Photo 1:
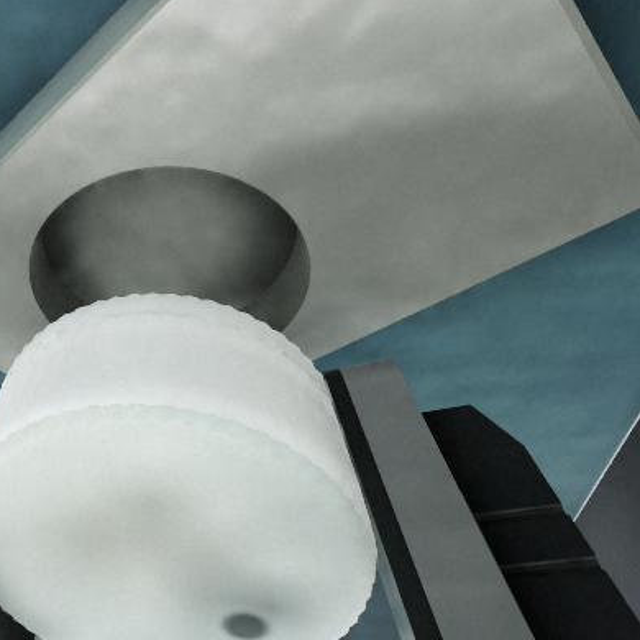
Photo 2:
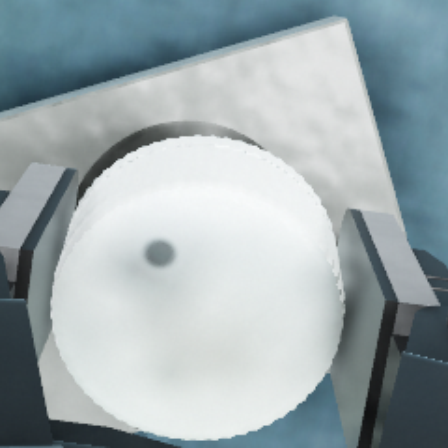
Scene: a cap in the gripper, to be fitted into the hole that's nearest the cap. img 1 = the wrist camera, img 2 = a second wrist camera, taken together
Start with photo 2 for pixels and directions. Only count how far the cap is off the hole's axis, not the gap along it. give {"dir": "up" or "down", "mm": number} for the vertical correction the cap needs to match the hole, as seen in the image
{"dir": "down", "mm": 2.7}
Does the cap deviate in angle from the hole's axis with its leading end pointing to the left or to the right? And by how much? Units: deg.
Right, 4°
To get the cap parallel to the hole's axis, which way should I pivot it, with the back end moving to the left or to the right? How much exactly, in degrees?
Right, 4°
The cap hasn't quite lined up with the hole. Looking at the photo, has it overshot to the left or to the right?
It has overshot to the right.
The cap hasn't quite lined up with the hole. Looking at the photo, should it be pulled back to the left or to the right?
It should be pulled back to the left.
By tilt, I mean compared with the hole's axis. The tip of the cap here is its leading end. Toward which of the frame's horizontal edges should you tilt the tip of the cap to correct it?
Toward the bottom edge
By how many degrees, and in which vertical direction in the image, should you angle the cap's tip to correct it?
14° down
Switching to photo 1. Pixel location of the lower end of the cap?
(162, 433)
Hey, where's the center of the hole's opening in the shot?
(165, 284)
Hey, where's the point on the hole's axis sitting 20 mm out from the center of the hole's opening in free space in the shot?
(165, 395)
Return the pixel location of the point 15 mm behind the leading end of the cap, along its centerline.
(155, 542)
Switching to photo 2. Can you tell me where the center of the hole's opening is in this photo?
(186, 239)
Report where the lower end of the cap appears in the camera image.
(201, 258)
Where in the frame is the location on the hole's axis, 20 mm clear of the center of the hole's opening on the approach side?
(188, 270)
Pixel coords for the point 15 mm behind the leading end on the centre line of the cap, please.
(198, 310)
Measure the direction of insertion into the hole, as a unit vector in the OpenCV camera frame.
[-0.07, -0.08, 0.99]
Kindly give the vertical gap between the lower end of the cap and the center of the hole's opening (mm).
23.3 mm
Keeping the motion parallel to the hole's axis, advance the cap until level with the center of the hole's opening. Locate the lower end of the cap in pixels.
(196, 223)
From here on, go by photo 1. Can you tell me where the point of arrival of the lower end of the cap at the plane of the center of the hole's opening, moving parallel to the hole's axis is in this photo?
(162, 299)
